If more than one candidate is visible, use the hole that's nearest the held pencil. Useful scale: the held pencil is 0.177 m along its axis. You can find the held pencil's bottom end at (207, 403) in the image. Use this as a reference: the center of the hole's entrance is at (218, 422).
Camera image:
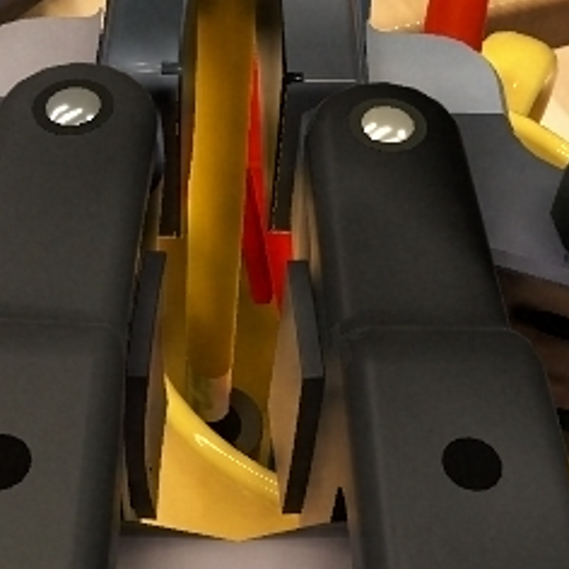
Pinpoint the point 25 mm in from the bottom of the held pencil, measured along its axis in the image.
(210, 320)

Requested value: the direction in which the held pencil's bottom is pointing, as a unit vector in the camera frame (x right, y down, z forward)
[-0.06, 0.68, 0.73]

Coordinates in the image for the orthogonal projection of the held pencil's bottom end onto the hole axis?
(221, 388)

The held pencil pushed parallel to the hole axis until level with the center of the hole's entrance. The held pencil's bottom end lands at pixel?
(205, 437)

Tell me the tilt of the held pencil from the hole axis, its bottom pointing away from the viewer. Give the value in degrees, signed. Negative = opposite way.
1

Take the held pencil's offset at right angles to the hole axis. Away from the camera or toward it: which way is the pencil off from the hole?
toward
